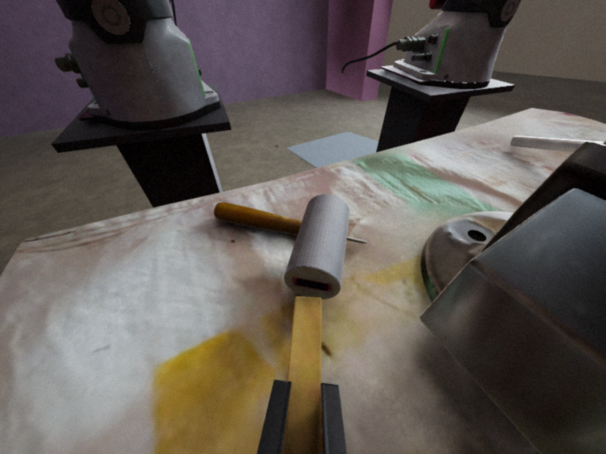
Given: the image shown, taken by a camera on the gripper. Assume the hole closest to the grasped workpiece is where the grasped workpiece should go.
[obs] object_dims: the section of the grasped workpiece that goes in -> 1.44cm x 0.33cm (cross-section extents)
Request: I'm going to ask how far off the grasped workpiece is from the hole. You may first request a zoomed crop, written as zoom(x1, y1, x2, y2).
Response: zoom(170, 230, 360, 420)
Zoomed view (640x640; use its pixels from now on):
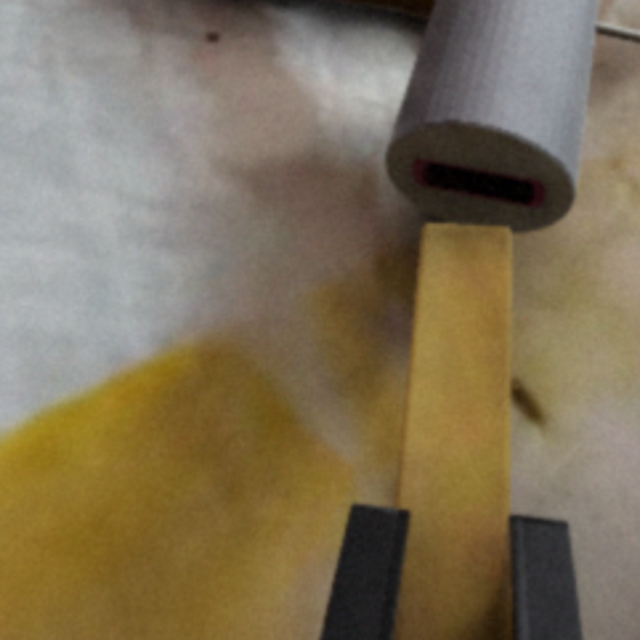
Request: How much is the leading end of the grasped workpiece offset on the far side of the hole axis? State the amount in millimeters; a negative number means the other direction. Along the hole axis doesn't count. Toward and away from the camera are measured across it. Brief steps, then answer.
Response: Leading end at [467, 225], hole at [477, 183]
Gap along the axis ≈ 8.6 mm
Pushed straight in, it lands at [477, 177]
Its miss has a component of 6.1 px toward the camera
Scale that way ≈ 3.31 px/mm
Offset = 6.1 / 3.31 = 1.8 mm
So: -1.8
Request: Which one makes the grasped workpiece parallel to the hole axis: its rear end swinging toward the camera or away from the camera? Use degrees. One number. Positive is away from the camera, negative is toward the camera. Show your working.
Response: If it were straight, the grasped workpiece would be seen about 62° from end-on
It's seen about 70° from end-on
Its rear end leans 70 - 62 = 8° away from the camera, so its leading end points toward the camera
So: -8
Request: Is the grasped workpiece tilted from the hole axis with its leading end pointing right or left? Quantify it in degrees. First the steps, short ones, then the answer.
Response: Leading end at [467, 225]
30 mm back along its center line: [454, 456]
If it were straight, that would be at [418, 443]
The difference has a component of 38.9 px right
At about 7.98 px/mm, that's 38.9 / 7.98 = 4.9 mm
Its rear end leans asin(4.9 / 30) = 9° that way, so its leading end points left
So: left, 9 deg
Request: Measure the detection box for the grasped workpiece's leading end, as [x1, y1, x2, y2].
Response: [422, 218, 512, 232]
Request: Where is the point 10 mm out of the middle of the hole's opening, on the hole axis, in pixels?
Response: [464, 240]
